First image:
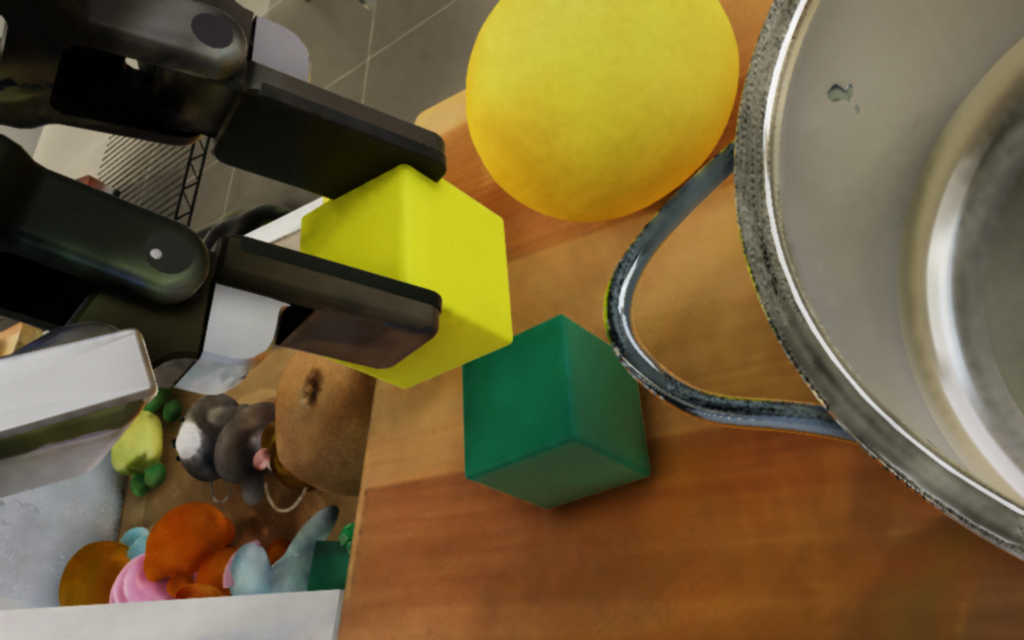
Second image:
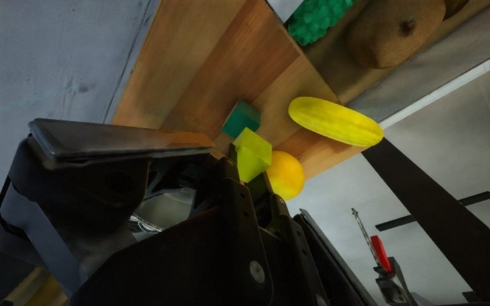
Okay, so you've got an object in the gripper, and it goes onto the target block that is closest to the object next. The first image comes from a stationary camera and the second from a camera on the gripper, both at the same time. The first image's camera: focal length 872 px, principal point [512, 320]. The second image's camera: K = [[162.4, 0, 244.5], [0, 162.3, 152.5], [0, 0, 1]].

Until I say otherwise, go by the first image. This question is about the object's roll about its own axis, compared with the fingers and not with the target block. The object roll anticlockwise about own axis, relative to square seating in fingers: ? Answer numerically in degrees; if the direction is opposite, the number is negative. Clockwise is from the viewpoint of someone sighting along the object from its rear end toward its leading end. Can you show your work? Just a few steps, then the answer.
Across its leading end, its midline runs from [452, 245] to [458, 369]
Square in the fingers, that would run from [456, 243] to [453, 370]
So it's rolled about 5° anticlockwise
Final answer: 5

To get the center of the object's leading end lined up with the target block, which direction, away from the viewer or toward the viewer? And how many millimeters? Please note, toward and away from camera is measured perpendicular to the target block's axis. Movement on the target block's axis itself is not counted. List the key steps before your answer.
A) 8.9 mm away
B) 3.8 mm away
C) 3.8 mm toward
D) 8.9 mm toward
The first image: leading end at [455, 304], target block at [512, 395]
The second image: leading end at [250, 146], target block at [240, 128]
Let g be the gap along the axis, d the offset away from the first image's camera, and s the offset downward in the first image
s ≈ -10.8 mm
In the first image it looks 18.8 mm out along the axis: 0.71 g + 0.7 d + 0.03 s = 18.8
In the second image it looks 13.6 mm out along the axis: 0.5 g - 0.41 d - 0.76 s = 13.6
Solving: g = 18.1 mm, d = 8.9 mm
Final answer: D

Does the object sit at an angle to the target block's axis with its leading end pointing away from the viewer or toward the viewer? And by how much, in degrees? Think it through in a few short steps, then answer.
If it were straight, the object would be seen about 51° from end-on
It's seen about 49° from end-on
Its rear end leans 51 - 49 = 2° toward the viewer, so its leading end points away from the viewer
Final answer: Away, 2°

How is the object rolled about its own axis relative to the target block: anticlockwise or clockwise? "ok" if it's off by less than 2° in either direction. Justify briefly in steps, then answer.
Across its leading end, its midline runs from [452, 245] to [458, 369]
Matched to the target block, that would run from [451, 246] to [459, 368]
So it's rolled about 1° clockwise
Final answer: ok

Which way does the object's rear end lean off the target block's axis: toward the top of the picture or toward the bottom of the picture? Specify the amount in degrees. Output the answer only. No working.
Down, 2°
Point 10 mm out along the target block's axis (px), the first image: [481, 379]
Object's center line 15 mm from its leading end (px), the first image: [403, 277]
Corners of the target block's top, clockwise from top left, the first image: [459, 358], [562, 310], [575, 438], [462, 480]
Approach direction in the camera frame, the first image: [0.63, 0.38, 0.67]
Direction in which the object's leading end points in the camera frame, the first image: [0.62, 0.34, 0.71]
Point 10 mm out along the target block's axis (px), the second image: [238, 133]
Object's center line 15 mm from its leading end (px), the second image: [247, 155]
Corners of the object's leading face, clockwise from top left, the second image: [246, 126], [272, 144], [253, 163], [228, 147]
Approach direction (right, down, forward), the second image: [0.10, -0.60, 0.79]
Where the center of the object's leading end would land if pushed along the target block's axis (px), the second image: [251, 136]
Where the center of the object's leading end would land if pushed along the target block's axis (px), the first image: [511, 337]

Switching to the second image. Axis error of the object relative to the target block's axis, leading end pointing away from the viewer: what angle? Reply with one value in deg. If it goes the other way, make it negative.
1

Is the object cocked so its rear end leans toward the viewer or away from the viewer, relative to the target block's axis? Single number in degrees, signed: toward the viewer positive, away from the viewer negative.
1

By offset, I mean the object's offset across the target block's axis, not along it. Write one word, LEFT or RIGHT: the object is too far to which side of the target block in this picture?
RIGHT

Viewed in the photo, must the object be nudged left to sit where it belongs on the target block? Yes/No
Yes
